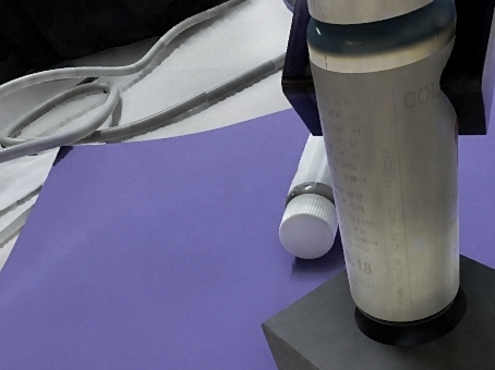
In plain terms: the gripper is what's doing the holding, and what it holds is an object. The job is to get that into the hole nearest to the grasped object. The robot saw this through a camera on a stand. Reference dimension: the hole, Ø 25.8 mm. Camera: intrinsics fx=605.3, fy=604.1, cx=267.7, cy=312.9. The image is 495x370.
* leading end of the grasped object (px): [404, 292]
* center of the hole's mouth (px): [409, 307]
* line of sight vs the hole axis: 50°
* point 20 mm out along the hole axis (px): [396, 236]
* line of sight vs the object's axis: 46°
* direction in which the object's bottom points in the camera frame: [0.22, 0.70, 0.68]
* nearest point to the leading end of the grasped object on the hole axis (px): [406, 291]
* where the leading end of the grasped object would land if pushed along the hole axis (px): [407, 308]
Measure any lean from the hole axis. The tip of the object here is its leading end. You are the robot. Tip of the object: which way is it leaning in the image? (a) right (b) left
b
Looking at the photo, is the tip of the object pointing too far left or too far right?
It's pointing too far left.
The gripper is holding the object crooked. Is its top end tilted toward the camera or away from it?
toward
